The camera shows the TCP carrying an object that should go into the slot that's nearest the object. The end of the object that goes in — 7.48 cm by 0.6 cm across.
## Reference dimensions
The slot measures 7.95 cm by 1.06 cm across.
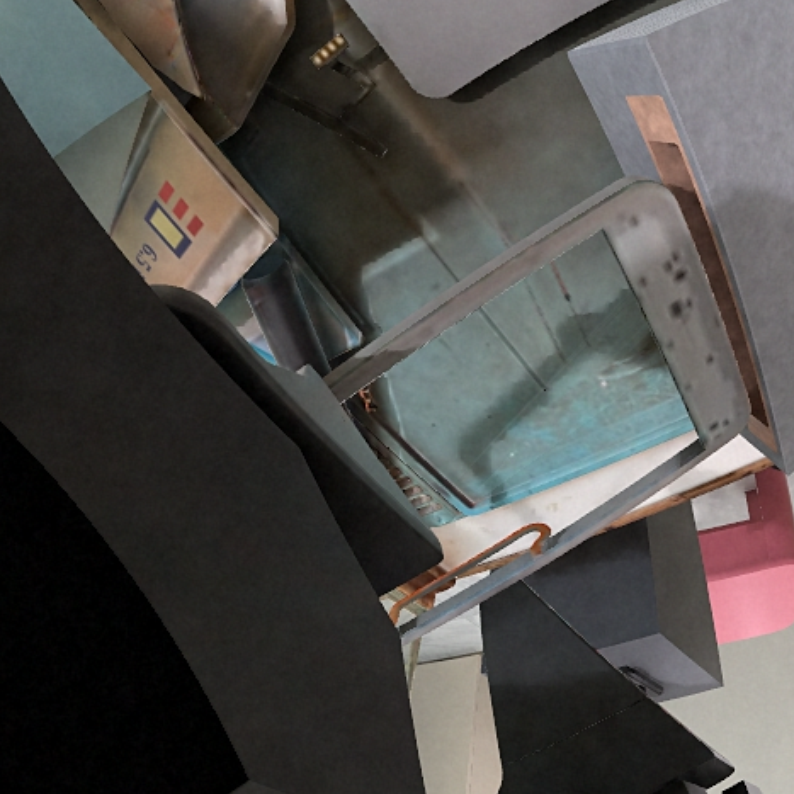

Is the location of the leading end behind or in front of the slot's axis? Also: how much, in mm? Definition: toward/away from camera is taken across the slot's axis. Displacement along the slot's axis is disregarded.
0.4 mm behind
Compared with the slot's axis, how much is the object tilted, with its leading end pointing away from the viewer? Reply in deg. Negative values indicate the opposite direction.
-4
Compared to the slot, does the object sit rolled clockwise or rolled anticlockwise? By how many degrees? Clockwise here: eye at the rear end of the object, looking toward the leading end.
1° clockwise
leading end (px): (714, 310)
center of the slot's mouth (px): (722, 302)
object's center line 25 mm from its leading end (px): (624, 372)
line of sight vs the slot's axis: 67°
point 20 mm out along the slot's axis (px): (652, 352)
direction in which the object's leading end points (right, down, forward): [0.83, -0.56, -0.02]
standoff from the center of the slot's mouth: 2.4 mm
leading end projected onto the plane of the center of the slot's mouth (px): (722, 304)
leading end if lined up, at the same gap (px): (714, 308)
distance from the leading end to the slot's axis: 0.5 mm
